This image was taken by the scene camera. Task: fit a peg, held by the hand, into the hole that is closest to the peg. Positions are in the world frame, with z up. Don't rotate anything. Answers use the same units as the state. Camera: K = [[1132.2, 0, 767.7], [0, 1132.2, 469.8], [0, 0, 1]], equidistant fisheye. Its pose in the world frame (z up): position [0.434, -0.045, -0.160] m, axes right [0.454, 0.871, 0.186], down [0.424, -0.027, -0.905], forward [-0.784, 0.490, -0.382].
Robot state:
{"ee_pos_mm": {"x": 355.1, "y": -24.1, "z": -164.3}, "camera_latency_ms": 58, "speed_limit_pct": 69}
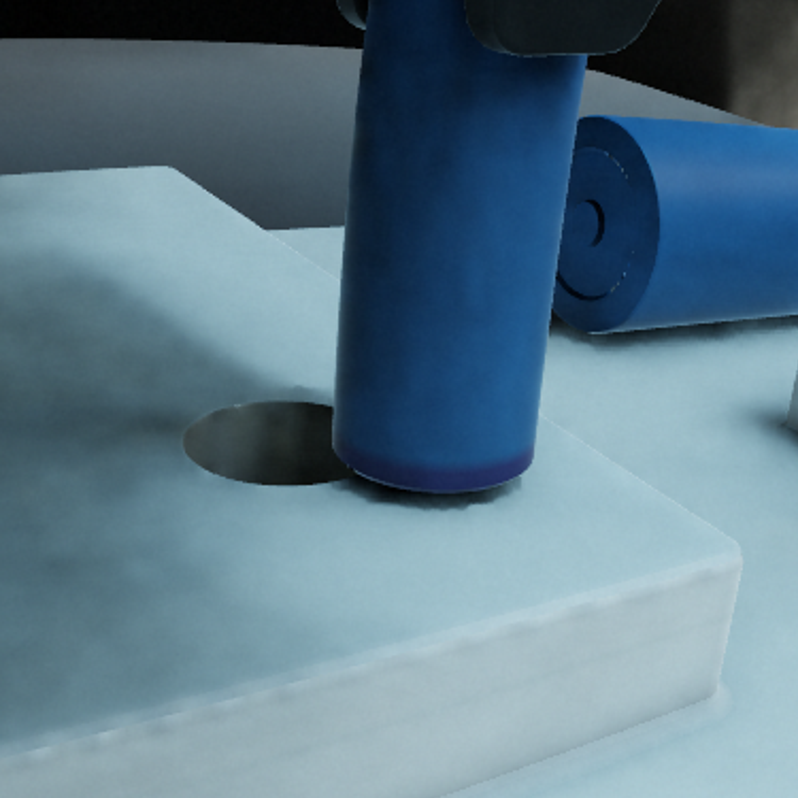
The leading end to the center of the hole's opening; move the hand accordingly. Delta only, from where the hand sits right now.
{"x": -5.7, "y": -11.2, "z": -1.2}
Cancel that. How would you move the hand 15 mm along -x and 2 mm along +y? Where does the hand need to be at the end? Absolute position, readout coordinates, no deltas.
{"x": 340.1, "y": -22.1, "z": -164.3}
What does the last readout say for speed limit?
69%
